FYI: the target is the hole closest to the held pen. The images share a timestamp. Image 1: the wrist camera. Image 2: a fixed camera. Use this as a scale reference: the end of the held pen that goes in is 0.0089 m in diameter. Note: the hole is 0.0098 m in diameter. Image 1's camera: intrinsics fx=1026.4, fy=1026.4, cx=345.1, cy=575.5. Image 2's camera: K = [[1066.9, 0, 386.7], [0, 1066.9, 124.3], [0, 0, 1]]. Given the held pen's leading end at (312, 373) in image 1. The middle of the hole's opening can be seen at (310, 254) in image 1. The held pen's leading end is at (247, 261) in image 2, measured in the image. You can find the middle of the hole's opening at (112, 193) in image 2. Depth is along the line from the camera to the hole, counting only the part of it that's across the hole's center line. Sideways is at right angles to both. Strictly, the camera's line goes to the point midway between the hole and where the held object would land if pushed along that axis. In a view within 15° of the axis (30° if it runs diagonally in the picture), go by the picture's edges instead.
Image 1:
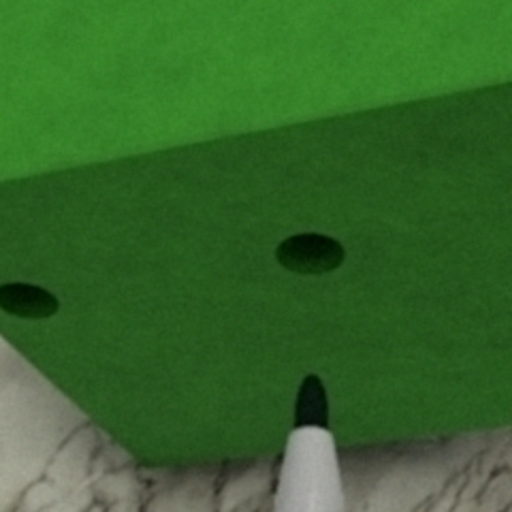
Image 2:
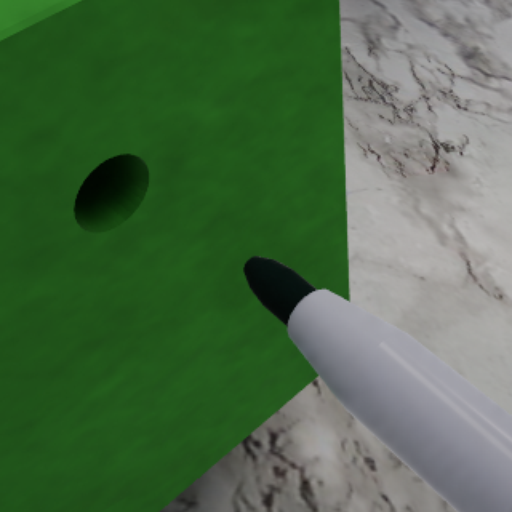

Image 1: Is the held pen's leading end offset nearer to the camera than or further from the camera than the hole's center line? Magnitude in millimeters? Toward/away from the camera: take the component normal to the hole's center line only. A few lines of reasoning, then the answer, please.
Image 1: leading end at (312, 373), hole at (310, 254)
Image 2: leading end at (247, 261), hole at (112, 193)
Let g be the gap along the axis, d the offset away from image 1's camera, and s the offset to the right in image 1
s ≈ 0.4 mm
In image 1 it looks 14.7 mm out along the axis: 0.82 g + 0.58 d = 14.7
In image 2 it looks -3.0 mm across the axis (down is positive): 0.68 d - 0.73 s = -3.0
Solving: g = 20.7 mm, d = -4.0 mm
Final answer: 4.0 mm nearer
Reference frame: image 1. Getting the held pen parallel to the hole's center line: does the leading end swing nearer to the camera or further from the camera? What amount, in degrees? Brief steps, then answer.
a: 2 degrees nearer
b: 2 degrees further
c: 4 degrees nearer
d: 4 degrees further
If it were straight, the held pen would be seen about 61° from end-on
It's seen about 63° from end-on
Its tail end leans 63 - 61 = 2° further from the camera, so its leading end points nearer to the camera
Final answer: b
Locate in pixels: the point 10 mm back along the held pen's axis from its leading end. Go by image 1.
(310, 444)
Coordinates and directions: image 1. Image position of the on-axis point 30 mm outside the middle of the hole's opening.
(309, 450)
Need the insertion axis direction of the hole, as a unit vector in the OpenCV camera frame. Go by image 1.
[0.00, -0.95, 0.31]
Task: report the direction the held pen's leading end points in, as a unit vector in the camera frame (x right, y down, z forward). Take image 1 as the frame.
[0.01, -0.96, 0.27]
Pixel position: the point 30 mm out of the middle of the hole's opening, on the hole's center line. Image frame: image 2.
(303, 345)
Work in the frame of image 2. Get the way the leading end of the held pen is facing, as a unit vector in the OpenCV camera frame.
[-0.71, -0.49, 0.50]
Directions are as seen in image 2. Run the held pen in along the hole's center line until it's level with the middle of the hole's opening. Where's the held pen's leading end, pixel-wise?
(118, 161)
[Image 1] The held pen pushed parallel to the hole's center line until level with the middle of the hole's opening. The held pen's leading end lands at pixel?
(313, 237)
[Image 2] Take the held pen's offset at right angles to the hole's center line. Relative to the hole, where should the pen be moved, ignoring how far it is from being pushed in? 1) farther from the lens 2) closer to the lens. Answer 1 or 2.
1
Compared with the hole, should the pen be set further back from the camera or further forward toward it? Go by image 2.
Further back
